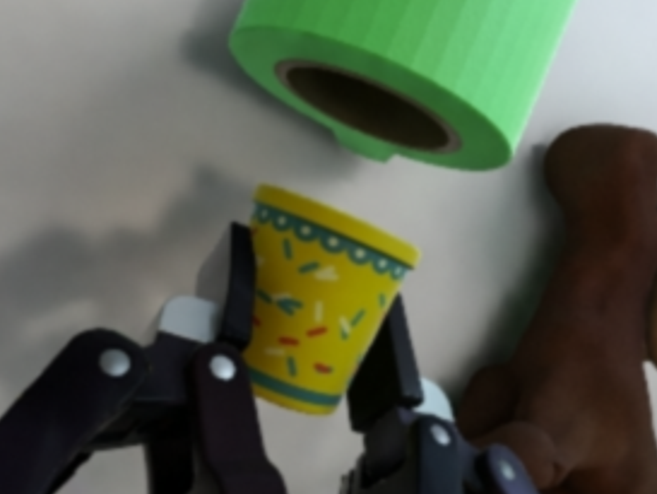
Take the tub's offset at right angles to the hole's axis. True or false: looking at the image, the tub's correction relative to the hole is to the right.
False
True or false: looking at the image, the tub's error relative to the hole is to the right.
True
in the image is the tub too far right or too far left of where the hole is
too far right
